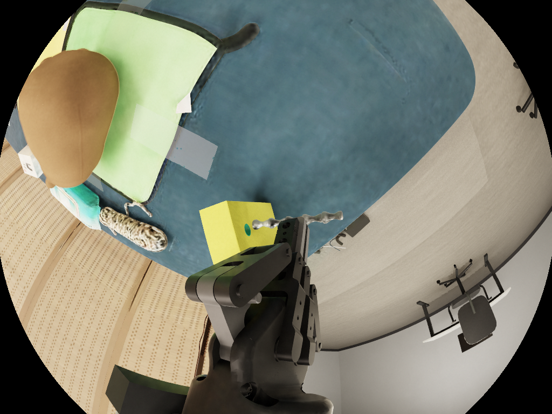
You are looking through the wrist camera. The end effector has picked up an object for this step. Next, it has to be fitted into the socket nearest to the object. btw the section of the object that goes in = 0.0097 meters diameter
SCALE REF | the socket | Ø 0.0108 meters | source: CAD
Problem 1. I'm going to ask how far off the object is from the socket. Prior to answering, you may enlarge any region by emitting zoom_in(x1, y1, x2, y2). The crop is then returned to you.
zoom_in(210, 170, 310, 270)
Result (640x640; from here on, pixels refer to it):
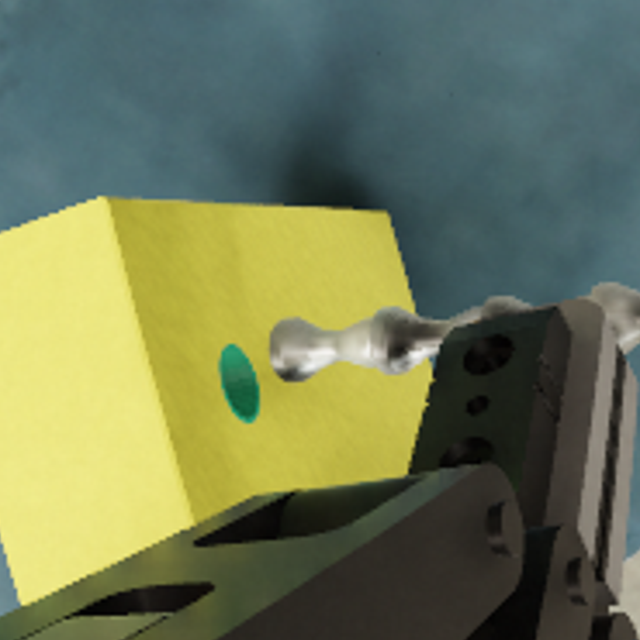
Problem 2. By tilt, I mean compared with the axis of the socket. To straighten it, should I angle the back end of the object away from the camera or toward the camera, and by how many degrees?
Away from the camera, 12 degrees
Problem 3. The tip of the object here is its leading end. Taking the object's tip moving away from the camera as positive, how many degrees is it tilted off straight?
12°
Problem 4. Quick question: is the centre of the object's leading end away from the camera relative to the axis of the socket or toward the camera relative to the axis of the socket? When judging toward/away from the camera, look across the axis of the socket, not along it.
away
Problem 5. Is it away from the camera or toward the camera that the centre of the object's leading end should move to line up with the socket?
toward
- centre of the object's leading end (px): (285, 350)
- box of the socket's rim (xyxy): [222, 349, 257, 418]
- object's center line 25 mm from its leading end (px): (431, 336)
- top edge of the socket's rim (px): (230, 349)
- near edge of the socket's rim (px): (224, 388)
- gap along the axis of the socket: 7 mm
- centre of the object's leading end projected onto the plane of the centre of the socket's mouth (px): (243, 362)
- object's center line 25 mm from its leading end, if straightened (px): (439, 307)
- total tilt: 15°
